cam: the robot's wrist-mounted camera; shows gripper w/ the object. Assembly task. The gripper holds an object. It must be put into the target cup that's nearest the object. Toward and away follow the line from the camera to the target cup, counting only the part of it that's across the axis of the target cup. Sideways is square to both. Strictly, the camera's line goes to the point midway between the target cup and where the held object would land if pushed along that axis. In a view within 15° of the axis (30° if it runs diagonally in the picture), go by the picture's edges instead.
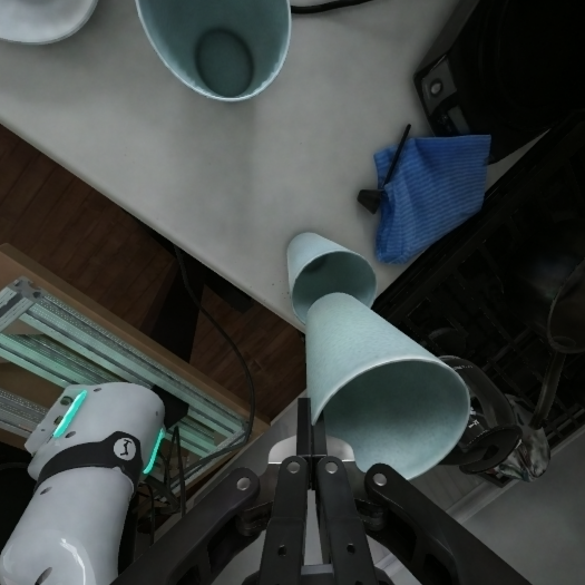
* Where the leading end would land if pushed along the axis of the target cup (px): (328, 308)

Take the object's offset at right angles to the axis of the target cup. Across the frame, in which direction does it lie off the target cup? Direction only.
left

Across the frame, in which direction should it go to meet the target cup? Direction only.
right
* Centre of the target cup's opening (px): (335, 294)
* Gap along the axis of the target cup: 21.1 mm
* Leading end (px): (334, 319)
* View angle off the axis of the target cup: 32°
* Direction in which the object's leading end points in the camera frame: [-0.18, -0.37, 0.91]

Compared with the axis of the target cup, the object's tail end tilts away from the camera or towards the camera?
Towards

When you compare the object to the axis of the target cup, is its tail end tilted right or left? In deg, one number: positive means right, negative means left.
-1
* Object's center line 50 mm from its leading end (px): (349, 348)
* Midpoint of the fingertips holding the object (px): (309, 411)

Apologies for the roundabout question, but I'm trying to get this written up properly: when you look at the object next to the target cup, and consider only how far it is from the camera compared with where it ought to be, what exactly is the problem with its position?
It's too far from the camera

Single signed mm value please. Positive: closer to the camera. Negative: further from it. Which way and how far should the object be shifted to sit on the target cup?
10.1
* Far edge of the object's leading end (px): (348, 340)
